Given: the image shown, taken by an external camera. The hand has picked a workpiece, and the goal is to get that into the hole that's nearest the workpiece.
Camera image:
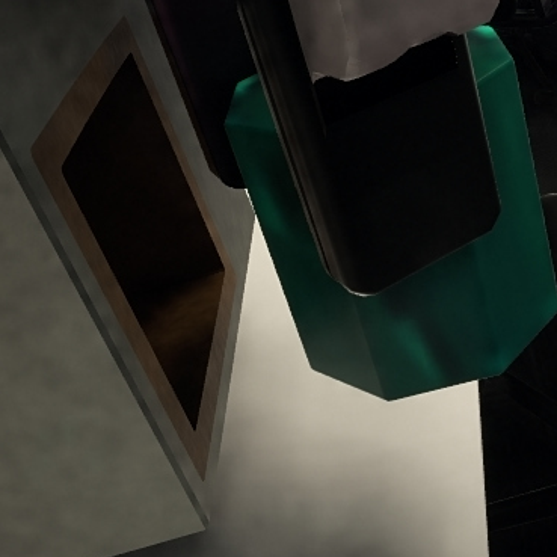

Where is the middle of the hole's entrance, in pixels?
(160, 228)
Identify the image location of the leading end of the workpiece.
(273, 227)
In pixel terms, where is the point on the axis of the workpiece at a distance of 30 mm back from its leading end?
(475, 176)
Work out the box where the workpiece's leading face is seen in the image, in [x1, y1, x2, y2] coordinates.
[219, 80, 314, 377]
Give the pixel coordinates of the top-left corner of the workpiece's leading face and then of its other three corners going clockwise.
(236, 80), (314, 305), (310, 377), (219, 125)
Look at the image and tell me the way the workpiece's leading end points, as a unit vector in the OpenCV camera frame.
[-0.97, 0.25, -0.02]
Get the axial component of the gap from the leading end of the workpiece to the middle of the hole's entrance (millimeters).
16 mm
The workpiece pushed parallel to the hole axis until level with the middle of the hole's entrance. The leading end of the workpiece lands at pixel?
(168, 257)
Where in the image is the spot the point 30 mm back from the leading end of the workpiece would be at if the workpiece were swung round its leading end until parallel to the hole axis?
(474, 171)
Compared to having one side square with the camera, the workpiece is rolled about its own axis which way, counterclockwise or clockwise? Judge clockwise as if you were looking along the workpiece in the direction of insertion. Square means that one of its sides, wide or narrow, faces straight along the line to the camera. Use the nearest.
Counterclockwise
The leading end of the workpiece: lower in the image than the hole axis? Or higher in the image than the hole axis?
Lower
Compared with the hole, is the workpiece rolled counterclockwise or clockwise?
Clockwise
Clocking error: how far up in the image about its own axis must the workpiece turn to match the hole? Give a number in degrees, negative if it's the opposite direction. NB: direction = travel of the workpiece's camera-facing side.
-3
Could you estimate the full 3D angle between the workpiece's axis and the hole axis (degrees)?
1°
